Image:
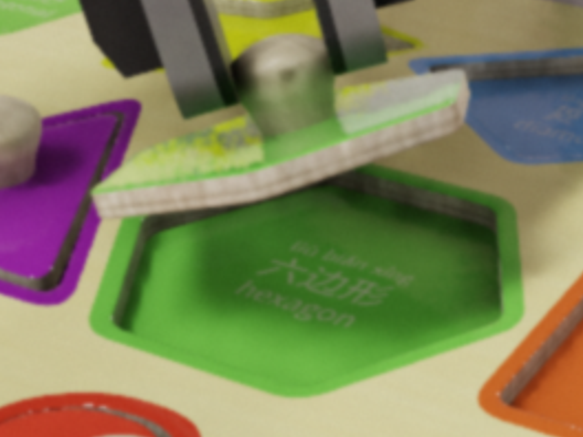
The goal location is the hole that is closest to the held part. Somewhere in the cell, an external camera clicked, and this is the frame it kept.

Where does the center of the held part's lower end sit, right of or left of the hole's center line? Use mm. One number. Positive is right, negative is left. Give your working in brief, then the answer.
Lower end at (295, 153), hole at (315, 261)
Gap along the axis ≈ 13.8 mm
Pushed straight in, it lands at (302, 248)
Its miss has a component of 12.7 px left
Scale that way ≈ 7.93 px/mm
Offset = 12.7 / 7.93 = 1.6 mm
Answer: -1.6
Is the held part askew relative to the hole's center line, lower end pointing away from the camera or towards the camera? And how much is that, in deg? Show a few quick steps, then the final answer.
If it were straight, the held part would be seen about 62° from end-on
It's seen about 81° from end-on
Its top leans 81 - 62 = 19° away from the camera, so its lower end points towards the camera
Answer: 19° towards
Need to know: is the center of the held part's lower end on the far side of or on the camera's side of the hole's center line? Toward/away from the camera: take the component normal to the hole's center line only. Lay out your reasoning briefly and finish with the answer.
Lower end at (295, 153), hole at (315, 261)
Gap along the axis ≈ 13.8 mm
Pushed straight in, it lands at (302, 248)
Its miss has a component of 13.3 px away from the camera
Scale that way ≈ 4.05 px/mm
Offset = 13.3 / 4.05 = 3.3 mm
Answer: far side
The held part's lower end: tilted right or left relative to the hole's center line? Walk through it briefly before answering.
Lower end at (295, 153)
10 mm back along its center line: (271, 76)
If it were straight, that would be at (289, 80)
The difference has a component of 18.0 px left
At about 8.35 px/mm, that's 18.0 / 8.35 = 2.2 mm
Its top leans asin(2.2 / 10) = 13° that way, so its lower end points right
Answer: right
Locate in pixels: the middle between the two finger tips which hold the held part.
(269, 24)
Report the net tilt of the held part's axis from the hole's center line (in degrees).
22
